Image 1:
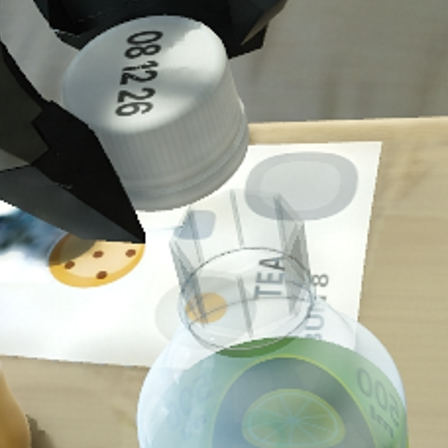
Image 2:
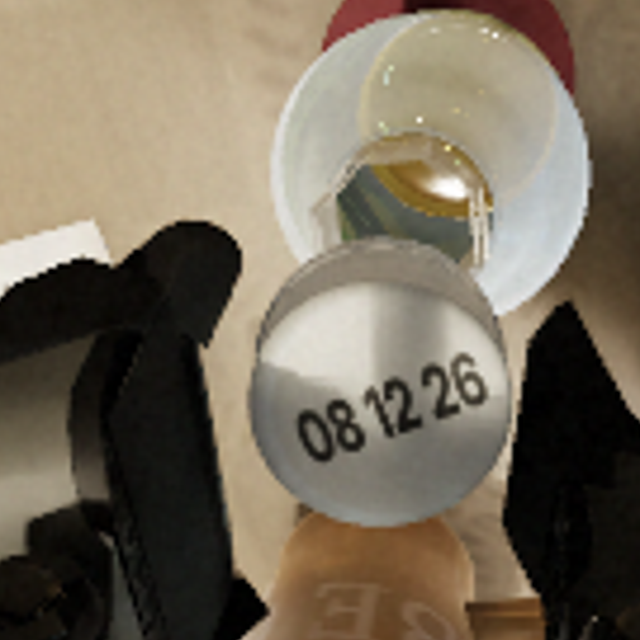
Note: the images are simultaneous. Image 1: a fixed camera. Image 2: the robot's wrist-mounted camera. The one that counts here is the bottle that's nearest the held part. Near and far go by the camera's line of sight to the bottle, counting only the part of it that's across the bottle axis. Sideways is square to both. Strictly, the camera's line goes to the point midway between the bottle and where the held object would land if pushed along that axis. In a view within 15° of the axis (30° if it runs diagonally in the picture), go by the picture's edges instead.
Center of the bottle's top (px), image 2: [397, 239]
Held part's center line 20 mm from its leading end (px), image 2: [381, 408]
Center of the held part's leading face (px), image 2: [381, 354]

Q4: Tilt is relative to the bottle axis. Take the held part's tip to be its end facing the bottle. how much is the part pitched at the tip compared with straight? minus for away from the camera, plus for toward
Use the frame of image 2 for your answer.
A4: -3°

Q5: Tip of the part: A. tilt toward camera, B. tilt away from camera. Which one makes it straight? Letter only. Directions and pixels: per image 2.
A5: A
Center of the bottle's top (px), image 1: [235, 231]
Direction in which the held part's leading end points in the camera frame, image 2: [-0.04, -0.32, 0.94]
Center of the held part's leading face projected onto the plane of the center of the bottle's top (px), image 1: [183, 220]
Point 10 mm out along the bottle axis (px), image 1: [227, 193]

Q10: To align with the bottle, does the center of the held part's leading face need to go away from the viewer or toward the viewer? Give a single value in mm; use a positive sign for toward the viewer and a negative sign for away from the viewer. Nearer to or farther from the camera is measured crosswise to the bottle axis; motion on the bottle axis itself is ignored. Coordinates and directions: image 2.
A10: 11.1
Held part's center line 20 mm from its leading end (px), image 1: [141, 72]
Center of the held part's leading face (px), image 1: [167, 151]
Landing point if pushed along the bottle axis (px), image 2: [395, 316]

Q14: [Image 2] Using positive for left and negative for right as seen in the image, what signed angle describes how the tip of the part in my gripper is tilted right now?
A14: 6°

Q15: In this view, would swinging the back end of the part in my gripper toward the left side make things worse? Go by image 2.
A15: No
